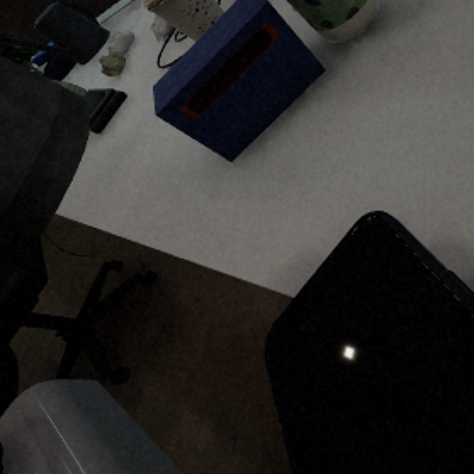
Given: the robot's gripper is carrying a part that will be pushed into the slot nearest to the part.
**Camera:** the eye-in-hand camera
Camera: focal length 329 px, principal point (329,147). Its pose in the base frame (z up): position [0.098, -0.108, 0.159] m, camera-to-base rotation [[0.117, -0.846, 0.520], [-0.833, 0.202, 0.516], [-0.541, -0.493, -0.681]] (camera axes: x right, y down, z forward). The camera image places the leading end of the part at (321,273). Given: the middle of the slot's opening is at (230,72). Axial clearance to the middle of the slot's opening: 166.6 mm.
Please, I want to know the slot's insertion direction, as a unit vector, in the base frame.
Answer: [0.78, 0.62, 0.00]

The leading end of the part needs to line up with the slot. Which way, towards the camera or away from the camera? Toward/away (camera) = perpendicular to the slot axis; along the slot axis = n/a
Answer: Towards

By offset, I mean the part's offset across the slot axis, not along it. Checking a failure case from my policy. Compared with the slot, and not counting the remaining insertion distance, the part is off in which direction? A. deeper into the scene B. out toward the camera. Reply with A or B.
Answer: A

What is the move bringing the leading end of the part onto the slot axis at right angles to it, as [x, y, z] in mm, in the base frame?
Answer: [10.6, -13.3, 22.8]

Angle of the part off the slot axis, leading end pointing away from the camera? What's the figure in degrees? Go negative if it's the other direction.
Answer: 12

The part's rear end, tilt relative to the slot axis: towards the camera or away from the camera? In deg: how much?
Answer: 12° towards

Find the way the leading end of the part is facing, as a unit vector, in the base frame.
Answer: [0.71, 0.68, -0.18]

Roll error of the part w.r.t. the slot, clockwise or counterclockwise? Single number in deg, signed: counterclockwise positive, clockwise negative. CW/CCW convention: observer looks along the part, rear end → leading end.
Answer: 5

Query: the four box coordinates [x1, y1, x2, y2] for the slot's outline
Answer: [187, 30, 273, 112]

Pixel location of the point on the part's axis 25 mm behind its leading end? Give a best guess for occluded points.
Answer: (345,319)

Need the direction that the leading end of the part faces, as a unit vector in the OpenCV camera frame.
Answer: [-0.39, -0.37, 0.84]

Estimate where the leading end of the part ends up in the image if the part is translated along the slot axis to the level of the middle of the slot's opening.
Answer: (236,105)
